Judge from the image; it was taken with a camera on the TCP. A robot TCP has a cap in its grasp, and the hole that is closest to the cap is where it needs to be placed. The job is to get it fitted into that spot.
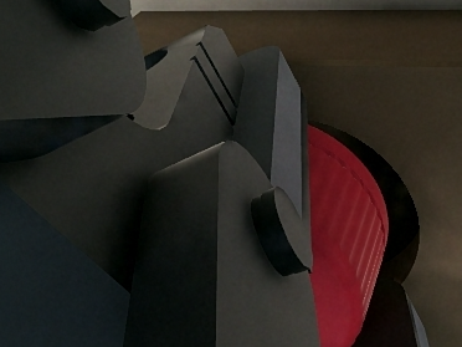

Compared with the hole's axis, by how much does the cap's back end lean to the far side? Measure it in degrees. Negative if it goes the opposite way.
+3
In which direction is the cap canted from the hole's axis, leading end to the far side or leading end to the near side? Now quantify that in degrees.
near side, 3 degrees
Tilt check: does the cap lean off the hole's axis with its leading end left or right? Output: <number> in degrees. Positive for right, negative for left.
-1
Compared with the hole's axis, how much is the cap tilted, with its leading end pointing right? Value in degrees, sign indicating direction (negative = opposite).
-1
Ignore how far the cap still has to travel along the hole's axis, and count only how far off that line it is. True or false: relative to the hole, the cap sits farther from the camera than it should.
False
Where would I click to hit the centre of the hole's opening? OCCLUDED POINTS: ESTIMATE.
(298, 224)
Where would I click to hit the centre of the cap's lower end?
(273, 212)
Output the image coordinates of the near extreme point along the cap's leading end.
(312, 124)
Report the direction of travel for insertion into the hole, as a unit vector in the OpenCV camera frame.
[0.27, -0.53, 0.81]
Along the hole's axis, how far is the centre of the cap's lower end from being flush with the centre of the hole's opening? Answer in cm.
0.45 cm
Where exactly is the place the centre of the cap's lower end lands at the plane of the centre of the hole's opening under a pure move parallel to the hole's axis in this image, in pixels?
(283, 192)
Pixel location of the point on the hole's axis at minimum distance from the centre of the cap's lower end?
(289, 244)
